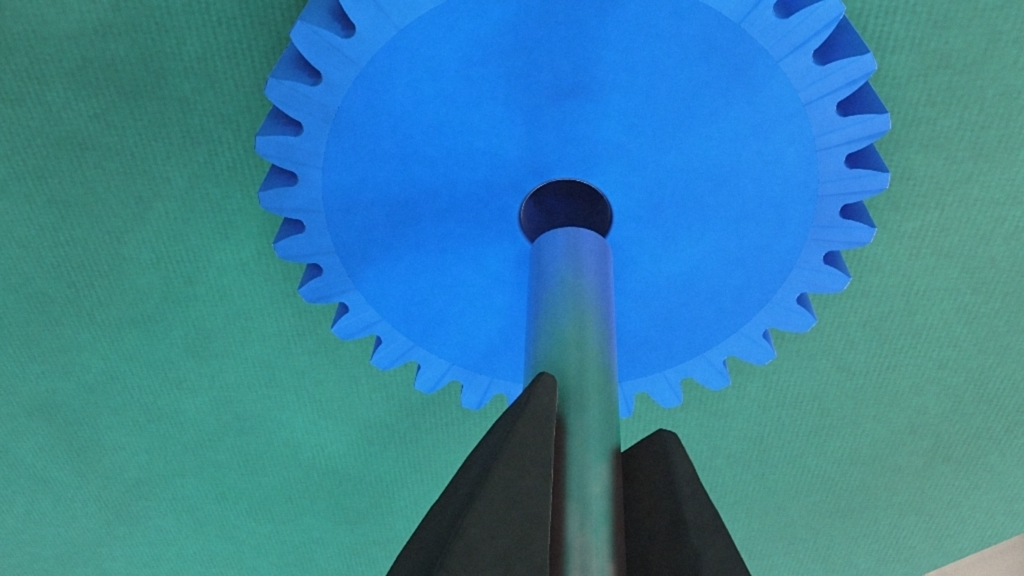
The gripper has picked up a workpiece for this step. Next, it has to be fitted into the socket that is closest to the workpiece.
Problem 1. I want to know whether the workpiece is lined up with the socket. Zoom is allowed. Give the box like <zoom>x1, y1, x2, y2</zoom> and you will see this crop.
<zoom>340, 20, 890, 570</zoom>
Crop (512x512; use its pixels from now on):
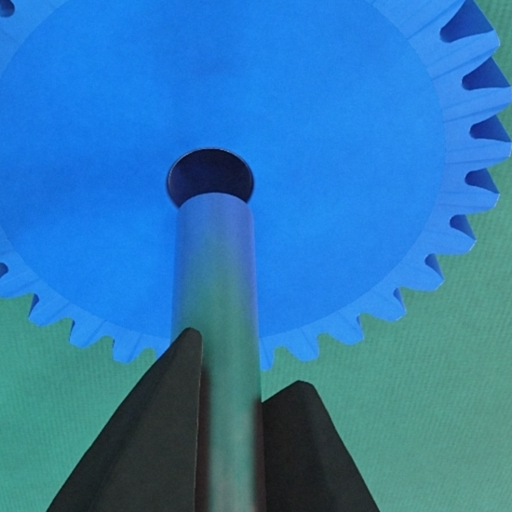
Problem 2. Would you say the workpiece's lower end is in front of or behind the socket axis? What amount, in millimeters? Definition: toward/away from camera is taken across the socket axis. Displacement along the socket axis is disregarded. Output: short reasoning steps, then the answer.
Leading end at [214, 218], socket at [209, 185]
Gap along the axis ≈ 11.5 mm
Pushed straight in, it lands at [213, 176]
Its miss has a component of 8.3 px toward the viewer
Scale that way ≈ 4.91 px/mm
Offset = 8.3 / 4.91 = 1.7 mm
=> In front, 1.7 mm
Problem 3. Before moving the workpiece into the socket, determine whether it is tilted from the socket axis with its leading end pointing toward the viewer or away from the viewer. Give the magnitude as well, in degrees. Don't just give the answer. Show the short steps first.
Leading end at [214, 218]
30 mm back along its center line: [214, 386]
If it were straight, that would be at [217, 363]
The difference has a component of 25.5 px away from the viewer
At about 5.19 px/mm, that's 25.5 / 5.19 = 4.9 mm
Its tail end leans asin(4.9 / 30) = 9° that way, so its leading end points toward the viewer
=> Toward, 9°
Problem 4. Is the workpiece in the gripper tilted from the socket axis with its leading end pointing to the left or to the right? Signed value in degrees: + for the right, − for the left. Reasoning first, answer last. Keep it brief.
Leading end at [214, 218]
30 mm back along its center line: [214, 386]
If it were straight, that would be at [217, 363]
The difference has a component of 3.1 px to the left
At about 7.83 px/mm, that's 3.1 / 7.83 = 0.4 mm
Its tail end leans asin(0.4 / 30) = 1° that way, so its leading end points to the right
=> +1
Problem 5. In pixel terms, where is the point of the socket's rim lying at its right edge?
[251, 184]
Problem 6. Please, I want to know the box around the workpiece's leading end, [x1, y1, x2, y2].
[175, 190, 253, 243]
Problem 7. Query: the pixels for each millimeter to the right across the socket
5.9
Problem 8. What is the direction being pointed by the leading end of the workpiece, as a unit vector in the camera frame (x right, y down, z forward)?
[0.05, -0.76, 0.65]
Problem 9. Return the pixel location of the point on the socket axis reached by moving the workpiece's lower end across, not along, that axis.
[210, 227]
